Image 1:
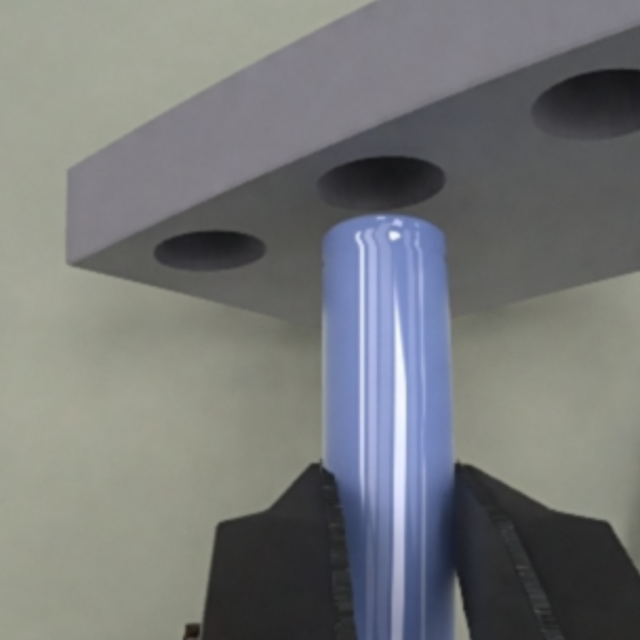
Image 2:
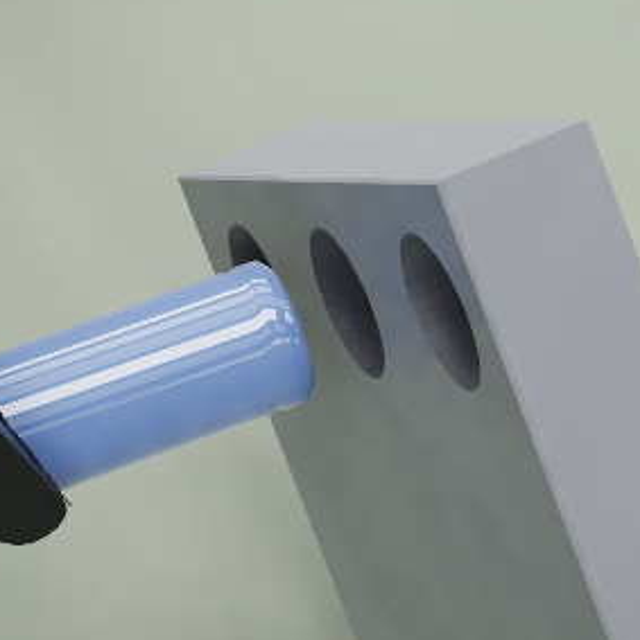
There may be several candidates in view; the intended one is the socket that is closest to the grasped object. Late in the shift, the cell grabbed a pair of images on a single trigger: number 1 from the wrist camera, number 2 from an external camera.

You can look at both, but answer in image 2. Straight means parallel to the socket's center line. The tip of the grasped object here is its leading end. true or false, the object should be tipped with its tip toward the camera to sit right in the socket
false
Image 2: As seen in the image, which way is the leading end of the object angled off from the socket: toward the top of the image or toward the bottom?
bottom
